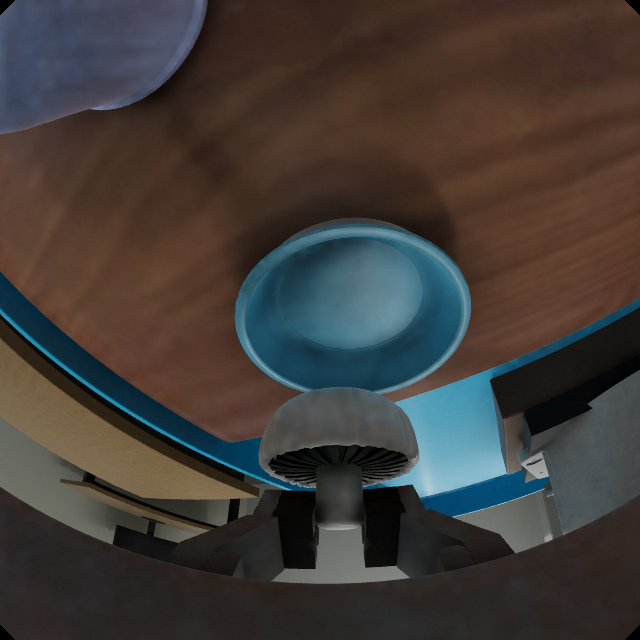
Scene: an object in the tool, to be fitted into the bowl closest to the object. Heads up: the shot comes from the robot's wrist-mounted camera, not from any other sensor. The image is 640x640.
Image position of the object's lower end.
(338, 414)
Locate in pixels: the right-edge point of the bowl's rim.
(459, 329)
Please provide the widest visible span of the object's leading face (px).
114
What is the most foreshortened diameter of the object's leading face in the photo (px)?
53
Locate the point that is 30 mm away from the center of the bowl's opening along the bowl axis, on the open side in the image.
(362, 427)
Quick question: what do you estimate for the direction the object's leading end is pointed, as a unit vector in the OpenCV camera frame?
[0.01, -0.70, 0.71]
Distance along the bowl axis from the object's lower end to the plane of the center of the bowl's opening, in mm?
17 mm
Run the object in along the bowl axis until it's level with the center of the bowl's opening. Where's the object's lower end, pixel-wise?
(337, 371)
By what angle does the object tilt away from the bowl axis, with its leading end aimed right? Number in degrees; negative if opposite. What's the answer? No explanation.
0.0
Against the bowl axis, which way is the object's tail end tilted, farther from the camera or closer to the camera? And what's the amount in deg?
0.3° farther
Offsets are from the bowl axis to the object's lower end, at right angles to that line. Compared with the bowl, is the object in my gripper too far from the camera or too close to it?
It's too far from the camera.
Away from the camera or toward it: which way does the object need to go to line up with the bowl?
toward
